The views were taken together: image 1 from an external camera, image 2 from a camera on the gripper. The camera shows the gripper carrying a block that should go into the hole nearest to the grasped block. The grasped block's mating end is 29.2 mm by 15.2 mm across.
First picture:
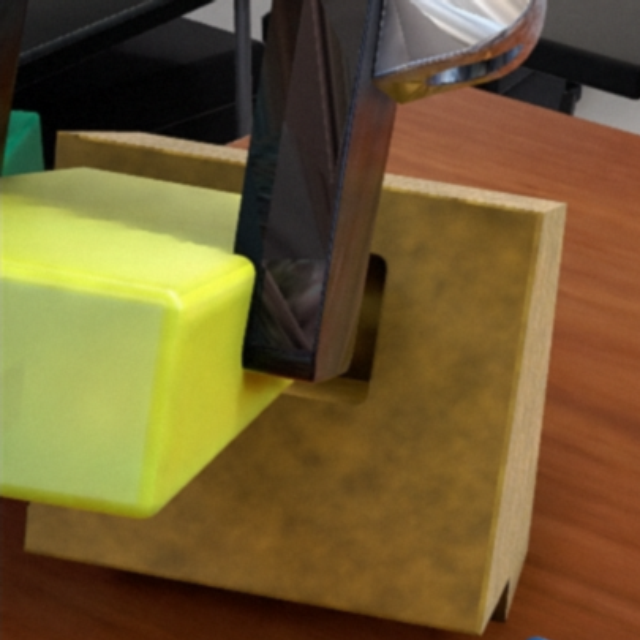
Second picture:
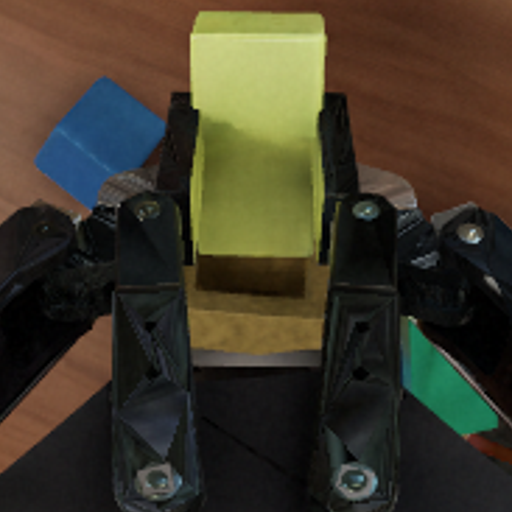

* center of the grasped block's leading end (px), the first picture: (206, 259)
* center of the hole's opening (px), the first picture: (246, 310)
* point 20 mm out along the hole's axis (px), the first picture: (178, 334)
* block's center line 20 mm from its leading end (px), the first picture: (143, 286)
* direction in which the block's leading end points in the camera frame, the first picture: [-0.01, -0.21, 0.98]
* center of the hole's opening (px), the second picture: (254, 273)
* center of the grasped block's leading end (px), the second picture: (256, 240)
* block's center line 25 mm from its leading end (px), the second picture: (257, 158)
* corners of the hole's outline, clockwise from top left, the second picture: (198, 247), (309, 257), (314, 299), (194, 290)
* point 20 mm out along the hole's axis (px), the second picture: (262, 217)
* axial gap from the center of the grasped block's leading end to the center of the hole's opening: 18.2 mm
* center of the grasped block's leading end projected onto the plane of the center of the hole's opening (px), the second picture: (249, 291)
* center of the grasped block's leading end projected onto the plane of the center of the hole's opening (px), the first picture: (264, 246)
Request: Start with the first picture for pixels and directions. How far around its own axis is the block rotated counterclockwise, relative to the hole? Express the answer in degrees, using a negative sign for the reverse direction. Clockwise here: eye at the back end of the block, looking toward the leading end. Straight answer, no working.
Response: -1
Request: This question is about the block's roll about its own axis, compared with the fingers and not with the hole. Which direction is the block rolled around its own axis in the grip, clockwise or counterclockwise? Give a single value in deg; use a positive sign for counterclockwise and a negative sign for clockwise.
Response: 0
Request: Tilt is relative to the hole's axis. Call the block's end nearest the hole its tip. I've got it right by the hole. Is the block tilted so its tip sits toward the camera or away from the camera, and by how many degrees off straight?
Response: Tip away from the camera, 5°
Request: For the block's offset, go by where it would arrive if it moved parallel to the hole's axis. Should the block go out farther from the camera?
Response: Yes
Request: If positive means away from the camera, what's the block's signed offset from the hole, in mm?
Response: -4.7 mm
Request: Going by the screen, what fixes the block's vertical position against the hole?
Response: Bring it lower
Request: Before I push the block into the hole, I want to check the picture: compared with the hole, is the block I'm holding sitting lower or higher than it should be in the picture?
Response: higher
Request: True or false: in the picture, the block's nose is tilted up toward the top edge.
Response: True
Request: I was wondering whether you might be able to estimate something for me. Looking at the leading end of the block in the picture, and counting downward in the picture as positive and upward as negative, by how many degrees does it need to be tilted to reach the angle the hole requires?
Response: +3°
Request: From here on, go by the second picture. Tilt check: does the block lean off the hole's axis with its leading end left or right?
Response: right
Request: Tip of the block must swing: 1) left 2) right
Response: 1
